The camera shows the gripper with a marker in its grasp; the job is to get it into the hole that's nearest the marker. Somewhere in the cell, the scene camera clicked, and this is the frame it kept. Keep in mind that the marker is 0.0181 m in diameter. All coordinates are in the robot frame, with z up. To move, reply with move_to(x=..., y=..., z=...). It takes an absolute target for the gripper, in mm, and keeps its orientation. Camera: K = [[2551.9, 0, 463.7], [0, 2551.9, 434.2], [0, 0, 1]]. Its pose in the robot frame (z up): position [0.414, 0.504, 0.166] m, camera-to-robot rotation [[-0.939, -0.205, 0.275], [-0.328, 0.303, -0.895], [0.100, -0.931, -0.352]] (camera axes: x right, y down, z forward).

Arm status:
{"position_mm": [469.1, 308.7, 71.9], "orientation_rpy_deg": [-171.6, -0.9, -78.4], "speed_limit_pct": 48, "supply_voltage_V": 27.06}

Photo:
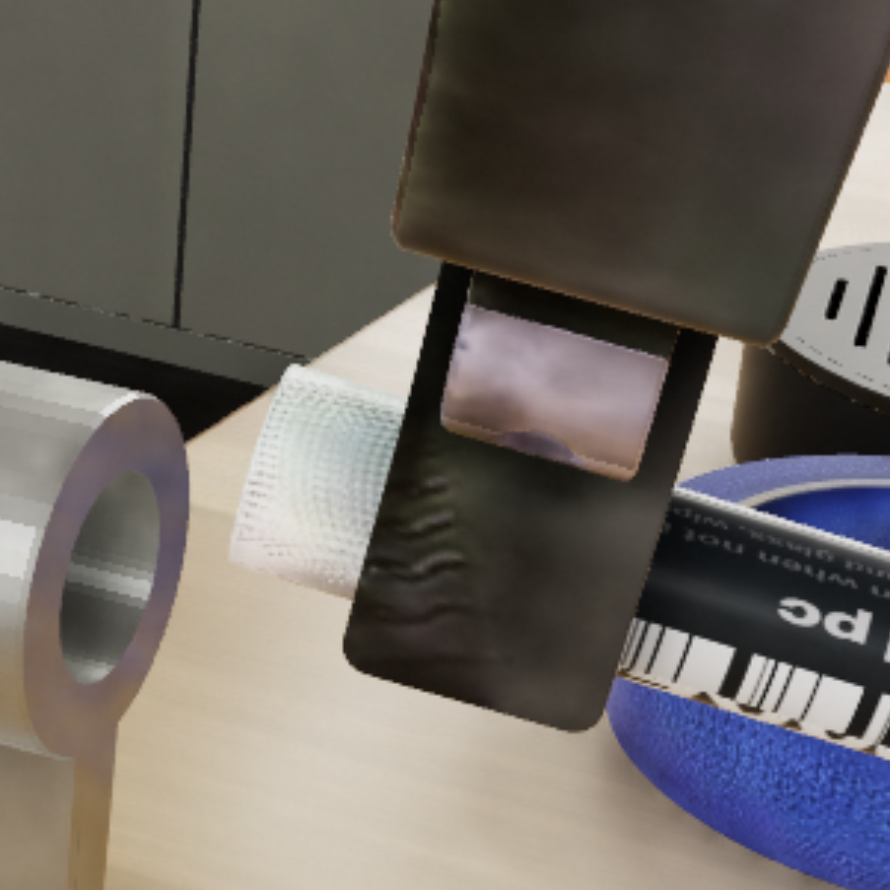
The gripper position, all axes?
[469.1, 308.7, 71.9]
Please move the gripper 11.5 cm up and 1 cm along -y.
move_to(x=469.1, y=298.7, z=186.9)
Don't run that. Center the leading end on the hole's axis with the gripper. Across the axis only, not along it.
move_to(x=469.1, y=306.4, z=56.6)
